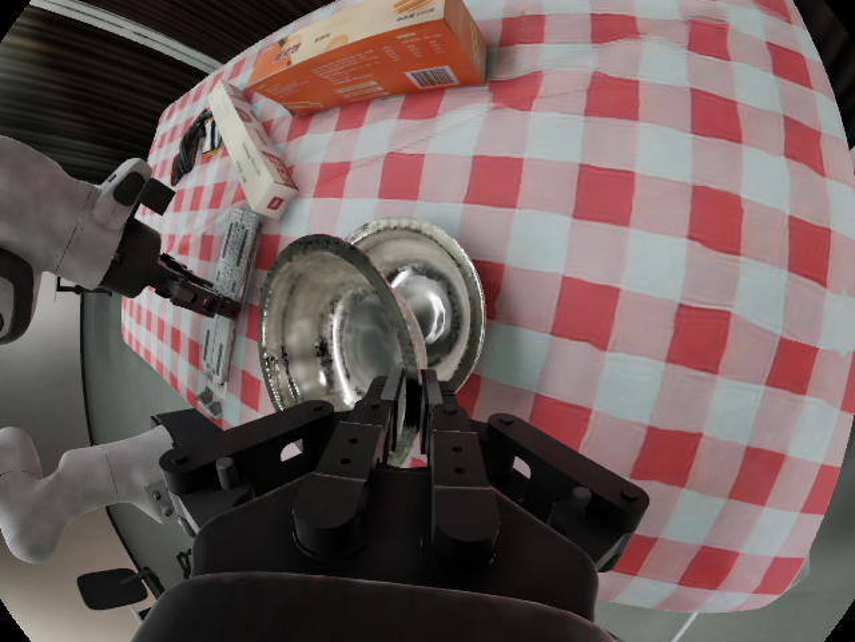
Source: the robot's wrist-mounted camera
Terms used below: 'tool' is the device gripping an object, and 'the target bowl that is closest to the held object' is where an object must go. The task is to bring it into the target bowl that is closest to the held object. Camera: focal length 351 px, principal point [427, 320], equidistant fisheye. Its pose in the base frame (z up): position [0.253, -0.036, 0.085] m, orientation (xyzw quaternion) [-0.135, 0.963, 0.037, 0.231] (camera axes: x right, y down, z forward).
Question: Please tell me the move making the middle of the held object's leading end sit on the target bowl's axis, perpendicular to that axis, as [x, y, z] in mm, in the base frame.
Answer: [10.3, -18.3, 0.0]

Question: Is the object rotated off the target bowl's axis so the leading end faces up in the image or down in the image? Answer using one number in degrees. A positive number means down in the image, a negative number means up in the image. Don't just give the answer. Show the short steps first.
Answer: Leading end at [375, 350]
30 mm back along its center line: [336, 360]
If it were straight, that would be at [342, 354]
The difference has a component of 6.3 px down in the image
At about 1.86 px/mm, that's 6.3 / 1.86 = 3.4 mm
Its back end leans asin(3.4 / 30) = 7° that way, so its leading end points up in the image
So: -7

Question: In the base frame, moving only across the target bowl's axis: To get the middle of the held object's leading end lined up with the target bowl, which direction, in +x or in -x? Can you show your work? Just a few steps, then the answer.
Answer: Move down in the image ≈ -20.7 mm, along [-0.34, 0.94, 0.00]
Move away from the camera ≈ 3.3 mm, along [0.94, 0.34, 0.00]
x: -20.7 × -0.34 + 3.3 × 0.94 = 10.1 mm
So: +x

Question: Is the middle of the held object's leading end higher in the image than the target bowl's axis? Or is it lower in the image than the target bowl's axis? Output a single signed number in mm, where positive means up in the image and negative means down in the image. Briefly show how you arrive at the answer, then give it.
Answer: Leading end at [375, 350], target bowl at [385, 316]
Gap along the axis ≈ 19.0 mm
Pushed straight in, it lands at [392, 347]
Its miss has a component of 32.0 px down in the image
Scale that way ≈ 1.54 px/mm
Offset = 32.0 / 1.54 = 20.8 mm
So: -20.8

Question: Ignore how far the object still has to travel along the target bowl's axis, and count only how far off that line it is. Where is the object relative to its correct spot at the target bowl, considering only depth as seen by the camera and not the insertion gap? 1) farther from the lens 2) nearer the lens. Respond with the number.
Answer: 2

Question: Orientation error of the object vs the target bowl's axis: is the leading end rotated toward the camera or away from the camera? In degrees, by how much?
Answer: Toward, 10°

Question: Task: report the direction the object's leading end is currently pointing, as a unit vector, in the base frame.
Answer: [-0.12, -0.16, -0.98]

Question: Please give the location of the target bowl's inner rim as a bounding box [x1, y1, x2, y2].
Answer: [320, 225, 472, 406]

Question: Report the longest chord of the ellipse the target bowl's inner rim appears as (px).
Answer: 181 px

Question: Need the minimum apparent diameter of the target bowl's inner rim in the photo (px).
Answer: 152 px

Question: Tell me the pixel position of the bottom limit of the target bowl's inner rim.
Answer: [392, 407]

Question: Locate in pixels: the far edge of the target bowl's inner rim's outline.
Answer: [320, 322]

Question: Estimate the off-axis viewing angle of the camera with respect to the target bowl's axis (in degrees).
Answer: 34°

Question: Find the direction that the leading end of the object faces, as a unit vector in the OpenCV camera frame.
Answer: [0.58, -0.13, 0.80]
